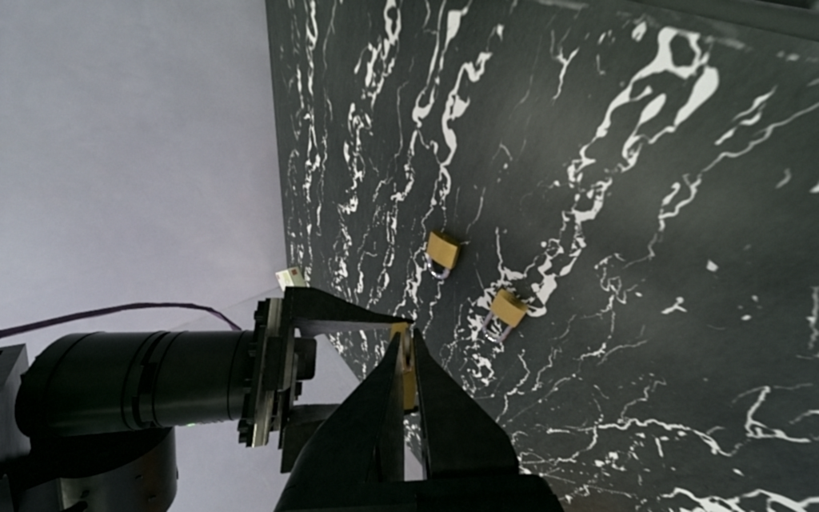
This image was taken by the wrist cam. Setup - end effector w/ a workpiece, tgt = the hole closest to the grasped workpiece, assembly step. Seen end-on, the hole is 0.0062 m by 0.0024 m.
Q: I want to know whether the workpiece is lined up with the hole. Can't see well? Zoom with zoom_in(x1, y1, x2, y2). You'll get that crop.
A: zoom_in(350, 310, 450, 410)
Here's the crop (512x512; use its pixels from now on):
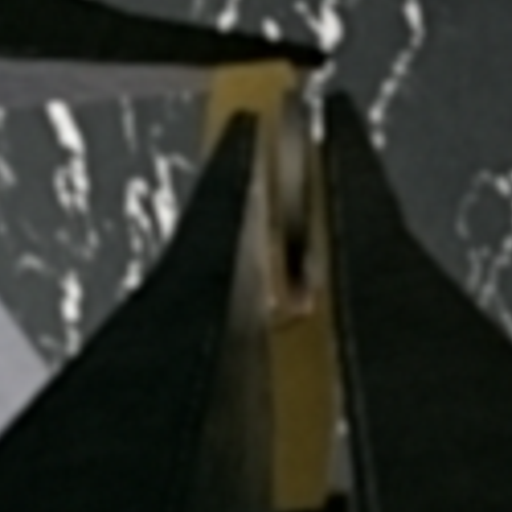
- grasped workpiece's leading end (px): (313,271)
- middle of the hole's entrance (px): (267,276)
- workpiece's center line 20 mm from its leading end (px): (303,232)
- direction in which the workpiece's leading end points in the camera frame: [0.05, 0.52, 0.85]
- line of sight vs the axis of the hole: 4.5°
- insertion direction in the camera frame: [0.05, 0.37, 0.93]

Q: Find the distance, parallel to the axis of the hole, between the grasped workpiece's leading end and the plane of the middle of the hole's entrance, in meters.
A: Unclear from nearly end-on: roughly 0.0000 to 0.0060 m. A look from the side would help.
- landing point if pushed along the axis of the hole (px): (314,272)
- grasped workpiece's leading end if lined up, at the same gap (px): (264,275)

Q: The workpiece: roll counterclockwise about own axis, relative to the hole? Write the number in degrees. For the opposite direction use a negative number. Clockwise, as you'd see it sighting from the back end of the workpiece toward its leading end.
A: -0.7

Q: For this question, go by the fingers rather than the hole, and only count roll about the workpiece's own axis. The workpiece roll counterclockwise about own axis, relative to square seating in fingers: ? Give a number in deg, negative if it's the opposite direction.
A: 1.1

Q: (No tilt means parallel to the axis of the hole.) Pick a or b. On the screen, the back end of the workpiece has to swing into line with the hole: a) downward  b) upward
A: a
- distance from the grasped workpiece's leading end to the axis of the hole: 0.0054 m
